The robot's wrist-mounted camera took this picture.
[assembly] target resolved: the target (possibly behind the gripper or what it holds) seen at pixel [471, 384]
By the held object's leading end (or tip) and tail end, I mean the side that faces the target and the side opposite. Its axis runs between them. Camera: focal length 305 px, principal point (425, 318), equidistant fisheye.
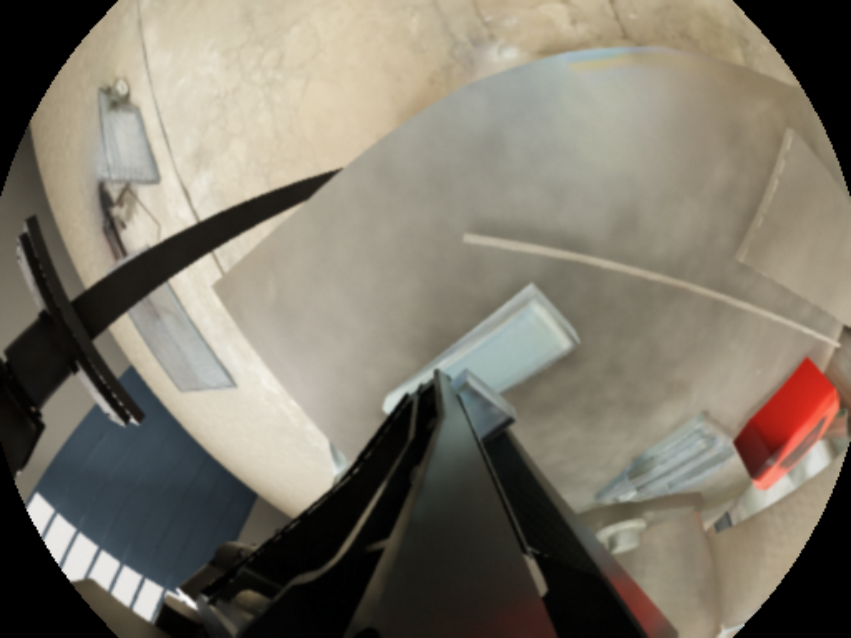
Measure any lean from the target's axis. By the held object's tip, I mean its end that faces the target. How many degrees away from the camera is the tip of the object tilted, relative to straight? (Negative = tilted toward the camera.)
11.4°

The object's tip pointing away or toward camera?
away

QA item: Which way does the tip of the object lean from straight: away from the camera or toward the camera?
The tip leans 11.4° away from the camera.

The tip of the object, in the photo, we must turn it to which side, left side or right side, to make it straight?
right

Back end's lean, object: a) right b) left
a

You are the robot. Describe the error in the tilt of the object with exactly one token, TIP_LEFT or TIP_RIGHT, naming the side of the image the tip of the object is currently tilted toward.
TIP_LEFT

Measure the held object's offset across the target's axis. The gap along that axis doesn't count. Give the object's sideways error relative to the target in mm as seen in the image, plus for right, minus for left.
-14 mm

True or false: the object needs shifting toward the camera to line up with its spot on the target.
True

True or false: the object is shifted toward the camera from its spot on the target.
False

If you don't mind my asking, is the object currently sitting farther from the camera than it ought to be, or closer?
farther
